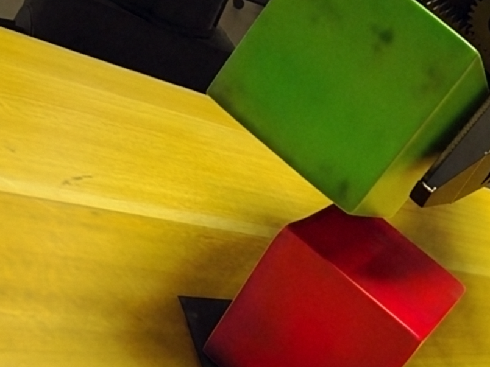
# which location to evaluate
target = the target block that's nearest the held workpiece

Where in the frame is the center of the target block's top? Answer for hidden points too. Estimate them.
(385, 257)
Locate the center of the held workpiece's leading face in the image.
(307, 163)
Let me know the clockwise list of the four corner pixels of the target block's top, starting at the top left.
(280, 221), (355, 191), (470, 286), (423, 342)
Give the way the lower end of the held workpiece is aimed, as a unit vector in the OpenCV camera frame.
[-0.62, 0.76, 0.17]
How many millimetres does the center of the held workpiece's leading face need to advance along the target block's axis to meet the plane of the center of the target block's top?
8 mm
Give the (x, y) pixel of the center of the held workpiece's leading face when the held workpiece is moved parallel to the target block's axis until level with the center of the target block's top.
(290, 190)
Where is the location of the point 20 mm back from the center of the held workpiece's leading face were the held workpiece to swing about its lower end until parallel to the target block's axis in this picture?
(352, 89)
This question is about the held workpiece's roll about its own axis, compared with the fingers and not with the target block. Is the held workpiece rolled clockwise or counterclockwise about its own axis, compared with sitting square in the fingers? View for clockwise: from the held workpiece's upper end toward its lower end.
clockwise
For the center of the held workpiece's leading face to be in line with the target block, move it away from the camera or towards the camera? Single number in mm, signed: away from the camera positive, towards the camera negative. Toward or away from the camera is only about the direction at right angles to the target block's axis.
-1
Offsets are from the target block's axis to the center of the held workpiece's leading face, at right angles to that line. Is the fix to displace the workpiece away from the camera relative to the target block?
No
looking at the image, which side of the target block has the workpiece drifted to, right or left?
left
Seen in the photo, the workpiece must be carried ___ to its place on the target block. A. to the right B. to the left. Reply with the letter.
A
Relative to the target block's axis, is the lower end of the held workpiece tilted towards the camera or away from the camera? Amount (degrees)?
14.6° towards
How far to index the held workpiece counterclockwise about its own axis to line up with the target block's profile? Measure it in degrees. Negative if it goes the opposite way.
0.8
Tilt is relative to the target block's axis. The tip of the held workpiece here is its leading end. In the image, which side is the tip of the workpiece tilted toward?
Left
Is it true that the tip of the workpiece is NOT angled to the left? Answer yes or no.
no
